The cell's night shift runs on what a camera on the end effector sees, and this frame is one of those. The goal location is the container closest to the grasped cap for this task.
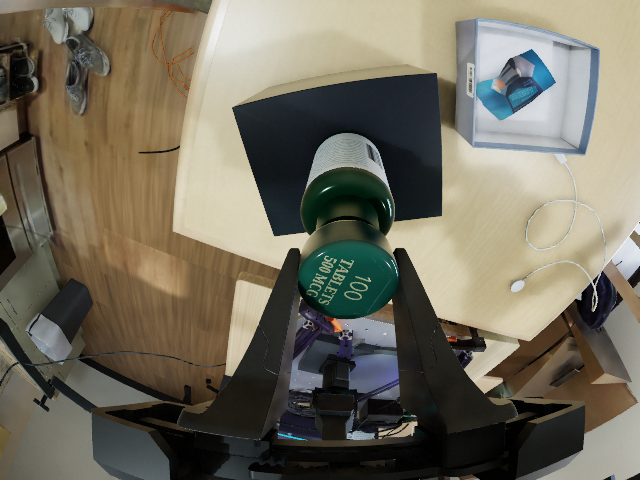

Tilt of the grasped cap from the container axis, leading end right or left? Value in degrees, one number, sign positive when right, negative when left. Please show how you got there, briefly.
Leading end at (346, 259)
10 mm back along its center line: (347, 274)
If it were straight, that would be at (346, 275)
The difference has a component of 1.4 px right
At about 2.47 px/mm, that's 1.4 / 2.47 = 0.6 mm
Its back end leans asin(0.6 / 10) = 3° that way, so its leading end points left
=> -3
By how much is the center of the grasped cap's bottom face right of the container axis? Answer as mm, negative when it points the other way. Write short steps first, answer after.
Leading end at (346, 259), container at (347, 244)
Gap along the axis ≈ 10.4 mm
Pushed straight on, it lands at (346, 245)
Its miss has a component of 0.7 px left
Scale that way ≈ 2.18 px/mm
Offset = 0.7 / 2.18 = 0.3 mm
=> -0.3
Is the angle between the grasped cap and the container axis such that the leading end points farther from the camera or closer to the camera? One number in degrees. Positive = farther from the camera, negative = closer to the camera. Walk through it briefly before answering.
Leading end at (346, 259)
10 mm back along its center line: (347, 274)
If it were straight, that would be at (346, 275)
The difference has a component of 1.5 px closer to the camera
At about 1.79 px/mm, that's 1.5 / 1.79 = 0.8 mm
Its back end leans asin(0.8 / 10) = 5° that way, so its leading end points farther from the camera
=> 5
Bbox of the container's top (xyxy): [313, 215, 381, 269]
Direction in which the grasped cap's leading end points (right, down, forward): [0.03, -0.53, 0.85]
